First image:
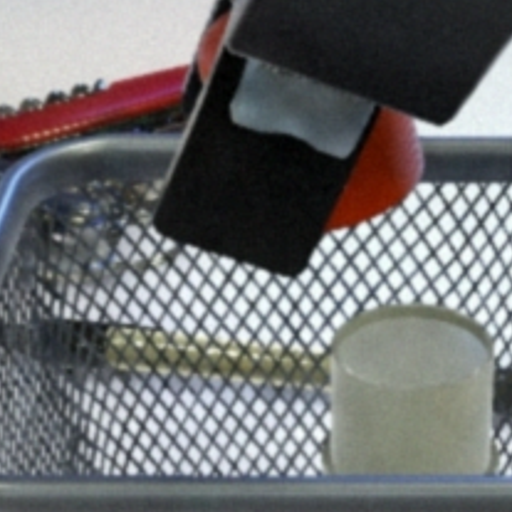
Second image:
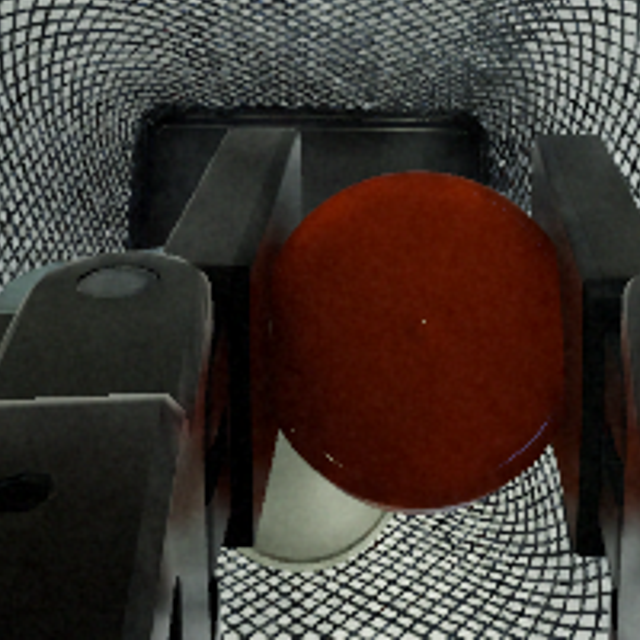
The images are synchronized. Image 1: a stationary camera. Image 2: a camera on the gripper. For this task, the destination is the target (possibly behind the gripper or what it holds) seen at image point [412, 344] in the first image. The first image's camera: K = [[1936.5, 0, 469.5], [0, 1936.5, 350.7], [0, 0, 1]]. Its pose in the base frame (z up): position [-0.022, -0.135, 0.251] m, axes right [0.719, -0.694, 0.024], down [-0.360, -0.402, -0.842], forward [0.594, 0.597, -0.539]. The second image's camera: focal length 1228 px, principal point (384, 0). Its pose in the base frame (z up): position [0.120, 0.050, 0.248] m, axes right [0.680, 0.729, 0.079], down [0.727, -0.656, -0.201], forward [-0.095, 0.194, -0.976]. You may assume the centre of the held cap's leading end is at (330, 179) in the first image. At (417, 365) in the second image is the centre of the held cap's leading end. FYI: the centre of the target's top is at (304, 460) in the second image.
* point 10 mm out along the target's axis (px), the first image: (413, 284)
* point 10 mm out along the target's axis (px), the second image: (305, 475)
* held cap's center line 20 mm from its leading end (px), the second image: (418, 336)
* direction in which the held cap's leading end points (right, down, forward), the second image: [0.02, 0.39, 0.92]
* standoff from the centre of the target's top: 21 mm
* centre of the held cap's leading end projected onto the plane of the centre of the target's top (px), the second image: (397, 349)
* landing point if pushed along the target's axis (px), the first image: (332, 305)

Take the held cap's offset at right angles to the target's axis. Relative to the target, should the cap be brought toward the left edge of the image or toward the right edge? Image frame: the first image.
It should be brought toward the right edge.

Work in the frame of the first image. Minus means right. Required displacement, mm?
-12 mm

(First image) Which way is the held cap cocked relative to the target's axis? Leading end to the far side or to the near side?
far side

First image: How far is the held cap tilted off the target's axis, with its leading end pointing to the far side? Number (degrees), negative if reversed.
5

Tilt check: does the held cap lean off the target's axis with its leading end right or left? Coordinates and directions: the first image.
right

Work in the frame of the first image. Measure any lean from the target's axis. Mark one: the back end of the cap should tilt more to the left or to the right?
right

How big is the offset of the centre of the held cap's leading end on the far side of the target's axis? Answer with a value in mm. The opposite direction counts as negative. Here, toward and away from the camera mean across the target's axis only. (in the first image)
11

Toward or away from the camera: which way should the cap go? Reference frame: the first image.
Toward the camera

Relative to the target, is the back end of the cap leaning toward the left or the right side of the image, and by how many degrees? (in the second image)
Toward the left side, 5 degrees
